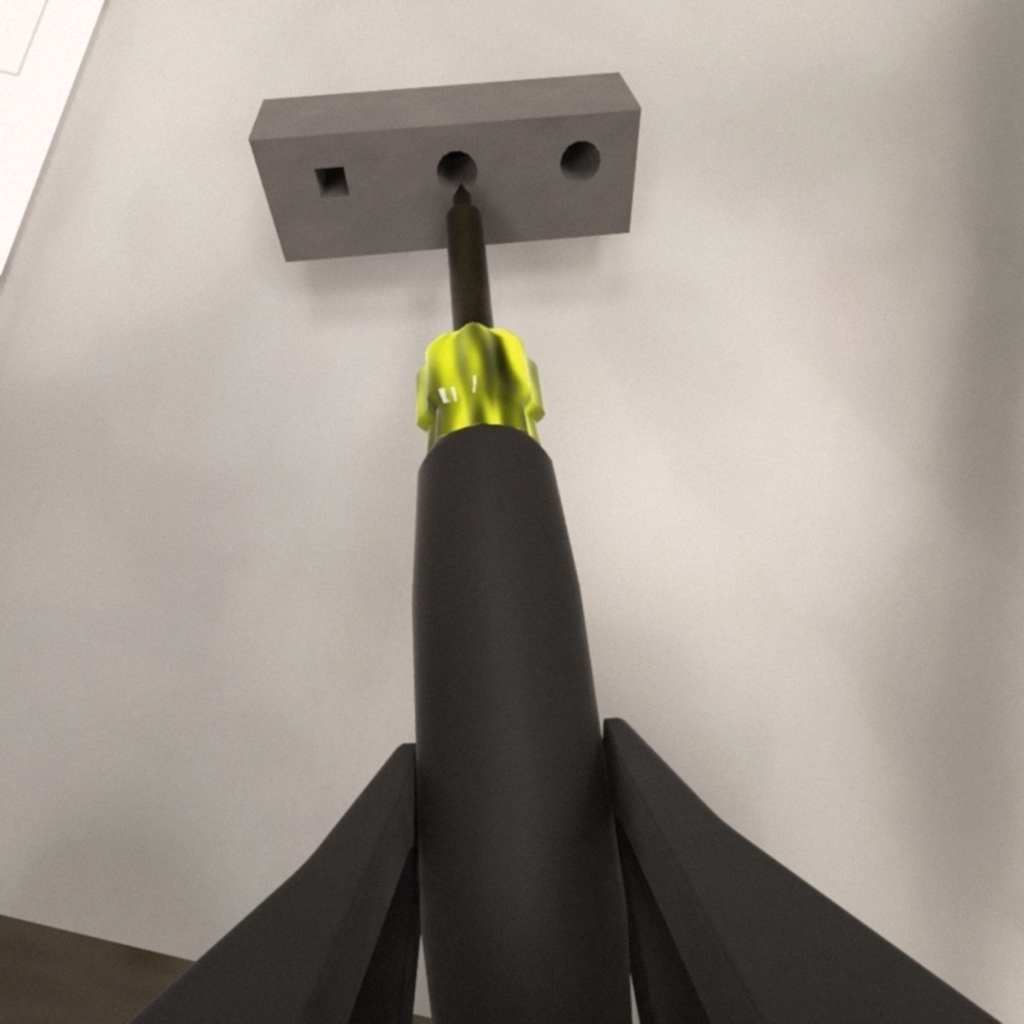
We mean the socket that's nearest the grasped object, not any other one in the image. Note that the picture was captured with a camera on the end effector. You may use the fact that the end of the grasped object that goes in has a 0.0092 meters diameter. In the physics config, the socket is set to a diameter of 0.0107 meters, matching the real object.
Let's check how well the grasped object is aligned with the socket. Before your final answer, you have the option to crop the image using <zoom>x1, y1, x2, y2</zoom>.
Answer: <zoom>390, 110, 540, 260</zoom>
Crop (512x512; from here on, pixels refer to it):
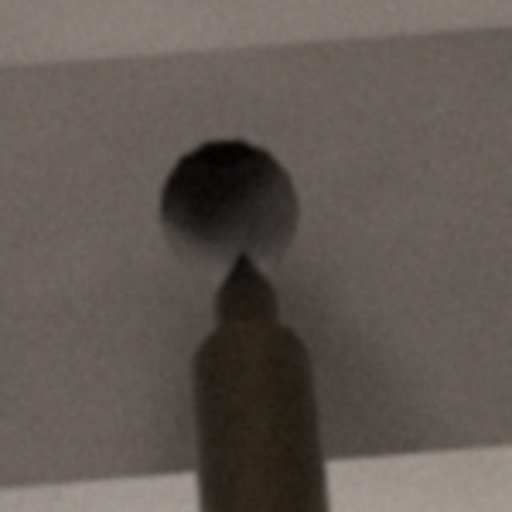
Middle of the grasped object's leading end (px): (242, 249)
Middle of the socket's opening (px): (229, 213)
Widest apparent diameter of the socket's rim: 146 px
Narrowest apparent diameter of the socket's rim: 138 px
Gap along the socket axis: 1.3 mm
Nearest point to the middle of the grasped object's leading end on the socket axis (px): (230, 220)
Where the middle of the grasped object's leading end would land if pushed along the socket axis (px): (241, 242)

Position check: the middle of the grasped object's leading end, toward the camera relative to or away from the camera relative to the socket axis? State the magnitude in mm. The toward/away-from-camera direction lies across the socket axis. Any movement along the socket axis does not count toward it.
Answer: Away, 2.2 mm

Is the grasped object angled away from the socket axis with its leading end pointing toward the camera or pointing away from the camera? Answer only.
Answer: Toward
